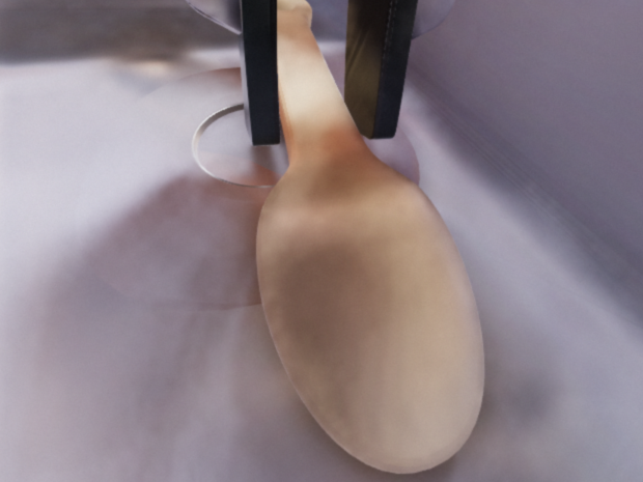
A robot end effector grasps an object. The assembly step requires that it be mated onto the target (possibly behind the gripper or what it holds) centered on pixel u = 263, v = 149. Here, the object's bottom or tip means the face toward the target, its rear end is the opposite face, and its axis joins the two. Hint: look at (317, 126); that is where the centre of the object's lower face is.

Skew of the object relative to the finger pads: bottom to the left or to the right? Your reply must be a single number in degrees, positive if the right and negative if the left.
0.8

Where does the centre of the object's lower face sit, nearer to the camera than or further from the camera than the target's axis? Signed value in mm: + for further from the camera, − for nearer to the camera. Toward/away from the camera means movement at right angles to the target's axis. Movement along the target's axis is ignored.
11

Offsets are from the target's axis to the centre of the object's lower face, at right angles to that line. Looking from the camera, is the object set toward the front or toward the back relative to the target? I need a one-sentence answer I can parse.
It is set toward the back.

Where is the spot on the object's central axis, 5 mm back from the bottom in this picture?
(320, 112)

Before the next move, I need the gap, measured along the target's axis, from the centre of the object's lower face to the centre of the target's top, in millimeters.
2 mm

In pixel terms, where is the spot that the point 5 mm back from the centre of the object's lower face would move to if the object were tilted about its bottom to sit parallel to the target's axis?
(320, 112)

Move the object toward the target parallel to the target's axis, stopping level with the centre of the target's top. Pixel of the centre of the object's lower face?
(316, 132)
